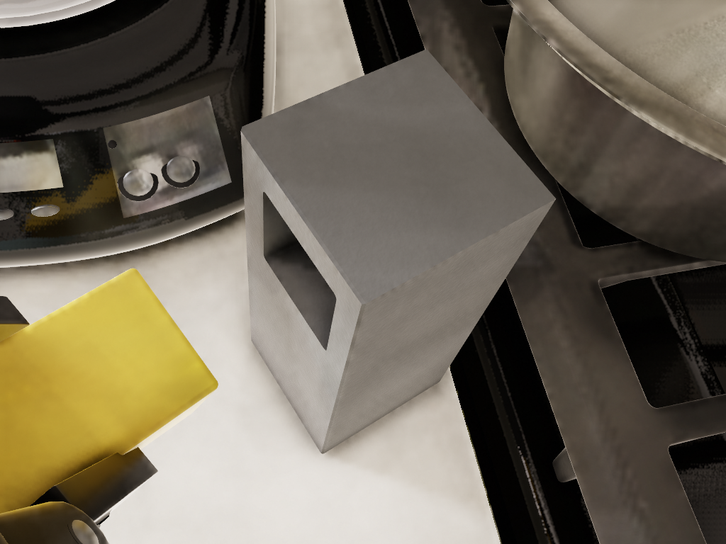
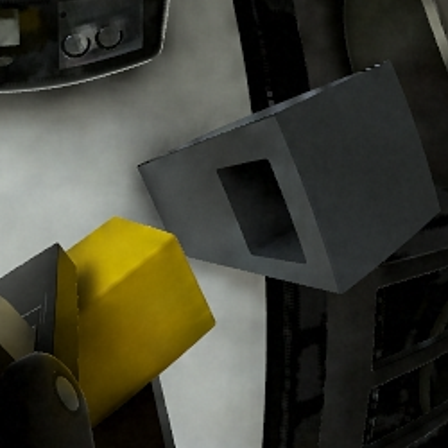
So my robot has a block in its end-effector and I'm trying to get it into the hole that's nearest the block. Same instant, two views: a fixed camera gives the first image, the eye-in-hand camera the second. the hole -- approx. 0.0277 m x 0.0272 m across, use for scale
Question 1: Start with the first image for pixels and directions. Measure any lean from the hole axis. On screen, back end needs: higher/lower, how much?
Higher, 5°
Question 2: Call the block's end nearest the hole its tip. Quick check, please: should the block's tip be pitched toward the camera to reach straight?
Yes
